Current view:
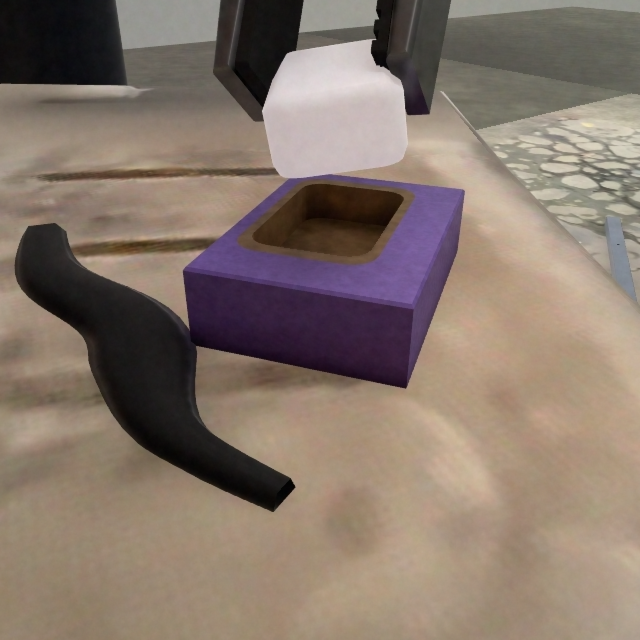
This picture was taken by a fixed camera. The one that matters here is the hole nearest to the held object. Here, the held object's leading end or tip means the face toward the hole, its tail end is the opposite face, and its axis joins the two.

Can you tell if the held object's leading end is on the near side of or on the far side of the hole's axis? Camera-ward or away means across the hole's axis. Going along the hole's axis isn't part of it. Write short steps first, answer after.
Leading end at (341,142), hole at (333,215)
Gap along the axis ≈ 18.6 mm
Pushed straight in, it lands at (339,223)
Its miss has a component of 8.3 px to the near side
Scale that way ≈ 1.66 px/mm
Offset = 8.3 / 1.66 = 5.0 mm
Answer: Near side
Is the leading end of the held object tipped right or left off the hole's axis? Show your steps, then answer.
Leading end at (341,142)
10 mm back along its center line: (334,94)
If it were straight, that would be at (342,93)
The difference has a component of 7.6 px left
At about 4.9 px/mm, that's 7.6 / 4.9 = 1.6 mm
Its tail end leans asin(1.6 / 10) = 9° that way, so its leading end points right
Answer: Right
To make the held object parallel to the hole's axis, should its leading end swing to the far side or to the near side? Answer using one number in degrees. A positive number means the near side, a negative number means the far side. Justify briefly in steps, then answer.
If it were straight, the held object would be seen about 74° from end-on
It's seen about 71° from end-on
Its tail end leans 74 - 71 = 3° to the near side, so its leading end points to the far side
Answer: 3
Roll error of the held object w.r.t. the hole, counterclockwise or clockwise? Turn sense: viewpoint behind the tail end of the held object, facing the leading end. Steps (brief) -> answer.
Across its leading end, its midline runs from (284,150) to (399,133)
Matched to the hole, that would run from (287,143) to (398,140)
So it's rolled about 17° counterclockwise
Answer: Counterclockwise
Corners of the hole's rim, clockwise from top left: (244,241), (308,181), (408,193), (365,259)
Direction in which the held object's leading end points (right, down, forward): [0.15, 0.82, 0.56]
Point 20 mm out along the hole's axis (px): (334,129)
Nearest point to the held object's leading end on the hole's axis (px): (334,135)
